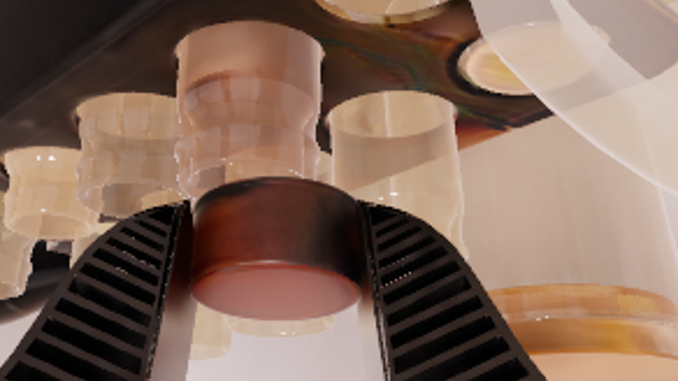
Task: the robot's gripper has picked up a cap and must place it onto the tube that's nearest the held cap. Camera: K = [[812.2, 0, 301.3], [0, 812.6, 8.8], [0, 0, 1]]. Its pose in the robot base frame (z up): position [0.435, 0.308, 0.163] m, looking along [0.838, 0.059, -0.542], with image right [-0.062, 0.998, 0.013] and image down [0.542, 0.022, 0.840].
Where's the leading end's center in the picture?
(278, 213)
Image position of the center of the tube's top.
(247, 187)
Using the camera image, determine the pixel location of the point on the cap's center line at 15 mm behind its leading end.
(276, 296)
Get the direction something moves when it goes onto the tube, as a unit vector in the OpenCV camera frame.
[-0.01, -0.84, 0.54]
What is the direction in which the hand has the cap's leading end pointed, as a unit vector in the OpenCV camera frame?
[0.01, -0.79, 0.61]
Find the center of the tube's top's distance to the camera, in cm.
15.6 cm
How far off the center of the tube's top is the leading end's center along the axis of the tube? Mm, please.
6 mm
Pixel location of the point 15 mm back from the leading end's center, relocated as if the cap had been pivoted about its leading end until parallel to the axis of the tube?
(278, 298)
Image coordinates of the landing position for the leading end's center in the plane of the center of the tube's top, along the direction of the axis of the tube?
(278, 183)
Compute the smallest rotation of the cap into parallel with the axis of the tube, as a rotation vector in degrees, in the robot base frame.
[-2, 5, 0]
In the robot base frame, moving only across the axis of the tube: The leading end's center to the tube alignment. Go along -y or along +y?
-y
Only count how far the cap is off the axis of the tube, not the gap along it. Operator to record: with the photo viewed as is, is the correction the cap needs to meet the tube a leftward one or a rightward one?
Leftward
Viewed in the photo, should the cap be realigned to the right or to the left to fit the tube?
Left
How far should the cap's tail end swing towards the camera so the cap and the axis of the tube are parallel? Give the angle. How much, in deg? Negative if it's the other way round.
-5
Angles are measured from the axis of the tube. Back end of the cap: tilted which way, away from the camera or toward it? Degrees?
Toward the camera, 5°
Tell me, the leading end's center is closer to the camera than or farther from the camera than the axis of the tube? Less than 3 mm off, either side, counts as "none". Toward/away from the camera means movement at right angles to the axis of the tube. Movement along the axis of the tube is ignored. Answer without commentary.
none
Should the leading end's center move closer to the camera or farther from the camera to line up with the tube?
farther
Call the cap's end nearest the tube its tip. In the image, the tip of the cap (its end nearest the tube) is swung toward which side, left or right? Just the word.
right
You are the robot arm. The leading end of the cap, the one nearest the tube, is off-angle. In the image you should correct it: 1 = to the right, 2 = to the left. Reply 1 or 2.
2
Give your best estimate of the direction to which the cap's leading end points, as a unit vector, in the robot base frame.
[0.08, 0.03, -1.00]
